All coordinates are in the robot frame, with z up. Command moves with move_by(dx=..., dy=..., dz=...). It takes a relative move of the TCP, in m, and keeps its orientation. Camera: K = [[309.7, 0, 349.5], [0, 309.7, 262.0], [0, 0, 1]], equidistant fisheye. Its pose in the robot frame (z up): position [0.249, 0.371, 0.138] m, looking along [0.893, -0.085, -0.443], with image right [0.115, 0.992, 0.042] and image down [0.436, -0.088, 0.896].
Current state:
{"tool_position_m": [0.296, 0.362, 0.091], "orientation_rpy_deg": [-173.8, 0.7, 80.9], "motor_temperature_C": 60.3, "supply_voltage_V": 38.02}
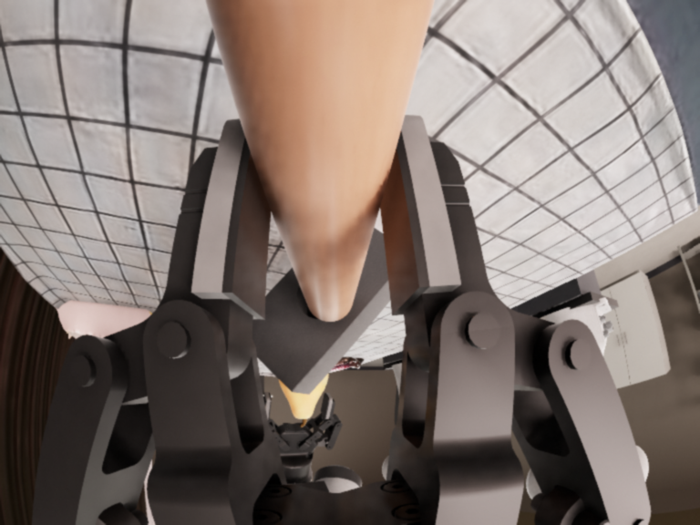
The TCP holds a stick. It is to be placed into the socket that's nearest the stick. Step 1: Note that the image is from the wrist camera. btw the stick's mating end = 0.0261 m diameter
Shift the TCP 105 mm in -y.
move_by(dx=0.000, dy=-0.105, dz=0.000)
